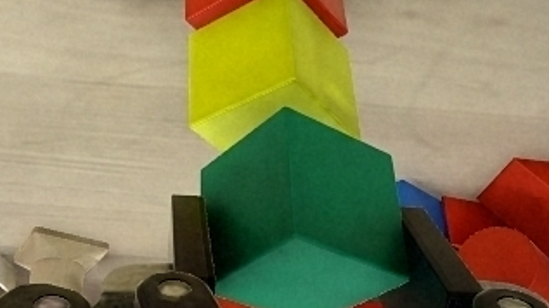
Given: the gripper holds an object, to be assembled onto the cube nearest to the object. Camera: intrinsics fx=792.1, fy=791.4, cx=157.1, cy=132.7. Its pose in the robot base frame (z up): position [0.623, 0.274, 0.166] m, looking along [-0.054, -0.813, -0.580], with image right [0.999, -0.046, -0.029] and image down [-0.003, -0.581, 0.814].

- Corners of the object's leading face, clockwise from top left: (198, 169), (285, 103), (393, 153), (300, 209)
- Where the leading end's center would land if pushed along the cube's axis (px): (290, 118)
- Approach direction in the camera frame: [0.03, -0.81, 0.58]
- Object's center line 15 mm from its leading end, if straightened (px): (298, 222)
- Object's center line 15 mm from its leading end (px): (298, 222)
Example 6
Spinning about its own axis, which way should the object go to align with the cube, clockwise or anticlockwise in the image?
It should go clockwise.
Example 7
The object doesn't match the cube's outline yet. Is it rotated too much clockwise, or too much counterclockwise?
It's rotated too much counterclockwise.
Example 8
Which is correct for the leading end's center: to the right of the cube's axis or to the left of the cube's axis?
Right
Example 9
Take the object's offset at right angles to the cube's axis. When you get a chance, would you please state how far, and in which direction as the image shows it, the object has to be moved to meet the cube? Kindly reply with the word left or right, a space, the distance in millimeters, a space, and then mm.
left 3.5 mm
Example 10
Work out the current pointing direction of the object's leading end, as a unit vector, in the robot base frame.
[0.00, -0.01, -1.00]
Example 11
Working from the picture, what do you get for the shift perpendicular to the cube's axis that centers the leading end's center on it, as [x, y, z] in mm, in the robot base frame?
[-2.6, -6.7, 0.0]
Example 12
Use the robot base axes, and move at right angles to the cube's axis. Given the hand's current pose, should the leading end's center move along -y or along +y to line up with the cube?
-y
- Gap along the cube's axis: 11.5 mm
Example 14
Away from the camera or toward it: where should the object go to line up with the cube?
Away from it
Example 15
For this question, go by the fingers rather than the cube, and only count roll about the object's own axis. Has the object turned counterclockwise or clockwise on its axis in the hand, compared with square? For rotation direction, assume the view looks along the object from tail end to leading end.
Clockwise
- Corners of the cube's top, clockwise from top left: (186, 127), (295, 78), (364, 144), (260, 183)
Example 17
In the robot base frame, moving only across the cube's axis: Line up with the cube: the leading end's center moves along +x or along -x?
-x
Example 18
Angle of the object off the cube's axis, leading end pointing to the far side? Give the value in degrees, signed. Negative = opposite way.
0
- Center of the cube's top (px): (276, 135)
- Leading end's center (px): (293, 161)
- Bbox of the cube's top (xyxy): [186, 78, 364, 183]
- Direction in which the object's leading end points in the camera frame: [0.03, -0.81, 0.59]
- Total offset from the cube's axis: 7.2 mm
